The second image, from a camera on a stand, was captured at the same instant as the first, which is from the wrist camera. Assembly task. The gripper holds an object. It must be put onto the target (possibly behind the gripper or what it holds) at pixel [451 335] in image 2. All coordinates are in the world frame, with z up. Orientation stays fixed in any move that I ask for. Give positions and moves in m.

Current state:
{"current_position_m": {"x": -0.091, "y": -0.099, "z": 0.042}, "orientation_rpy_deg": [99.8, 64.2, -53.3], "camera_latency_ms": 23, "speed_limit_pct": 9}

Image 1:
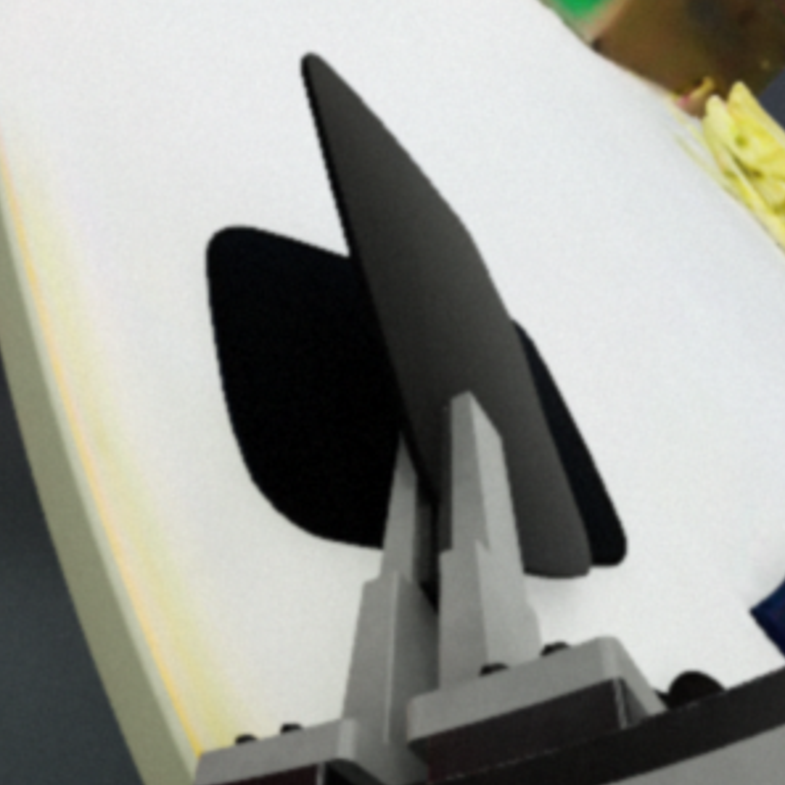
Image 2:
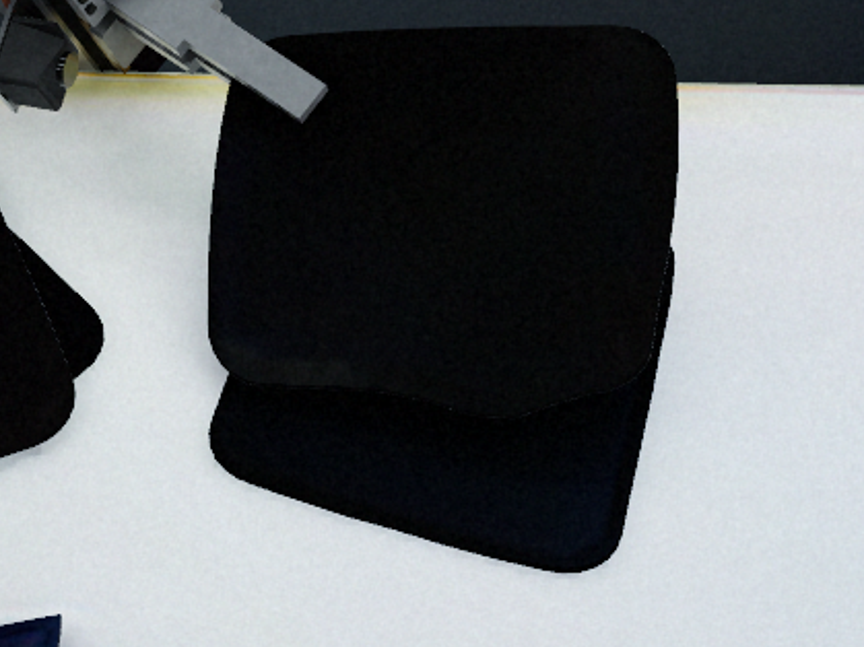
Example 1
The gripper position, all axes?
{"x": -0.091, "y": -0.099, "z": 0.042}
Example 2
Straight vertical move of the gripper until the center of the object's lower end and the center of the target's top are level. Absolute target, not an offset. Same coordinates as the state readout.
{"x": -0.091, "y": -0.099, "z": 0.009}
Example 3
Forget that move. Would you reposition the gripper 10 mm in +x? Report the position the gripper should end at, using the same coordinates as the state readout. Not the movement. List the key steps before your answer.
Now at {"x": -0.091, "y": -0.099, "z": 0.042}
Move by {"x": 0.010, "y": 0.000, "z": 0.000}
x: -0.091 + 0.010 = -0.081
y: -0.099 + 0.000 = -0.099
z: 0.042 + 0.000 = 0.042
=> {"x": -0.081, "y": -0.099, "z": 0.042}
